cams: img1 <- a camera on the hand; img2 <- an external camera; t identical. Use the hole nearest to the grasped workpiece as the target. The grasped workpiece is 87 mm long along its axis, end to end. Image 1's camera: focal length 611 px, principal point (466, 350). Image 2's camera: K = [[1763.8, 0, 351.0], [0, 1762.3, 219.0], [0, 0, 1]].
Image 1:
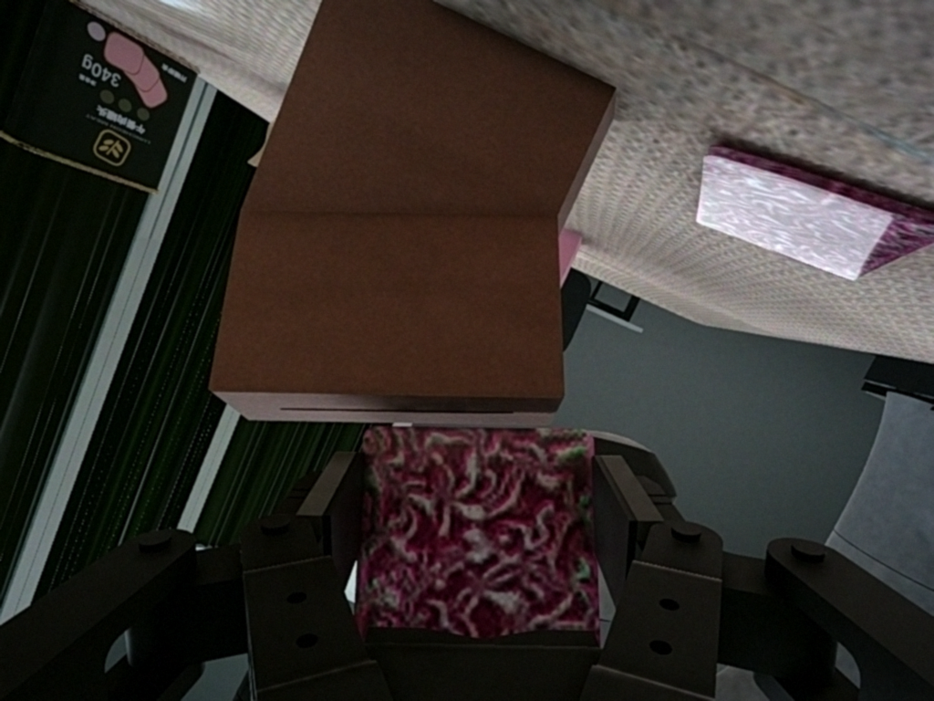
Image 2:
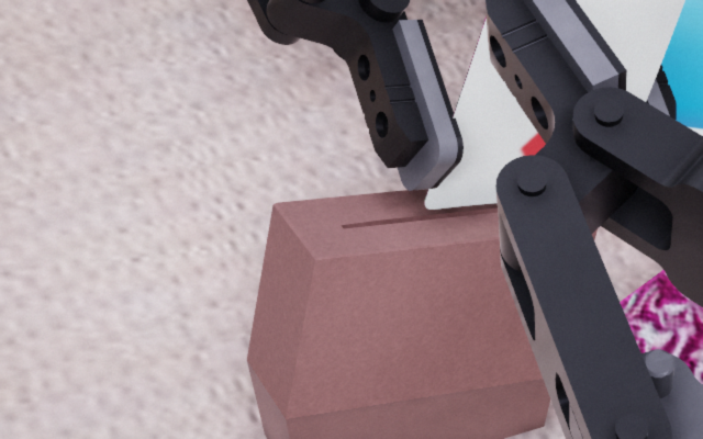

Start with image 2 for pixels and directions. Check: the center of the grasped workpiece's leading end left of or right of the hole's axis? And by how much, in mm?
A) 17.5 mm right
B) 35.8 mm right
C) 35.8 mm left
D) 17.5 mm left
A
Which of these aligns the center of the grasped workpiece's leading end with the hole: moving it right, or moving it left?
Left
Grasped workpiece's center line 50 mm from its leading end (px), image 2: (576, 38)
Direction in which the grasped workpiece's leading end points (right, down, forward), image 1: [0.02, -0.97, 0.24]
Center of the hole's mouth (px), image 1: (396, 411)
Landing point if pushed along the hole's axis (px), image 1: (478, 414)
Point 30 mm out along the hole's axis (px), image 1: (388, 537)
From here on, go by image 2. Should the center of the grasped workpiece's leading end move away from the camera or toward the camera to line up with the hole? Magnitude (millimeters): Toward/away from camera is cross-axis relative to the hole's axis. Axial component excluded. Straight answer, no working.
Toward, 10.7 mm
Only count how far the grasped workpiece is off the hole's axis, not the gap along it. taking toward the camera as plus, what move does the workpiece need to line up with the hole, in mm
+10.7 mm
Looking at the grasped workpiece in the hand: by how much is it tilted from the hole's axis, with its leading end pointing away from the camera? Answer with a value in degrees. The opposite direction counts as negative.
6
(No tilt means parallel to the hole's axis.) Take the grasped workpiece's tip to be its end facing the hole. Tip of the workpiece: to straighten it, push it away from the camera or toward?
Toward
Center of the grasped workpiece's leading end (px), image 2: (518, 200)
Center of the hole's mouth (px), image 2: (443, 215)
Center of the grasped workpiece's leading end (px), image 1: (478, 427)
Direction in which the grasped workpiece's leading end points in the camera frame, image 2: [-0.22, 0.77, 0.59]
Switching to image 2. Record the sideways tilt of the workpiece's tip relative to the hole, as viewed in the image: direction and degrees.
Left, 5°
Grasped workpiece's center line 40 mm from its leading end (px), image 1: (476, 599)
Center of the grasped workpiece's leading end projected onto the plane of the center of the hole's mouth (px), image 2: (515, 211)
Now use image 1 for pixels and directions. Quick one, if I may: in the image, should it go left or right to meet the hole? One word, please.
left
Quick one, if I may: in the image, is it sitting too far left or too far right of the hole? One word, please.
right
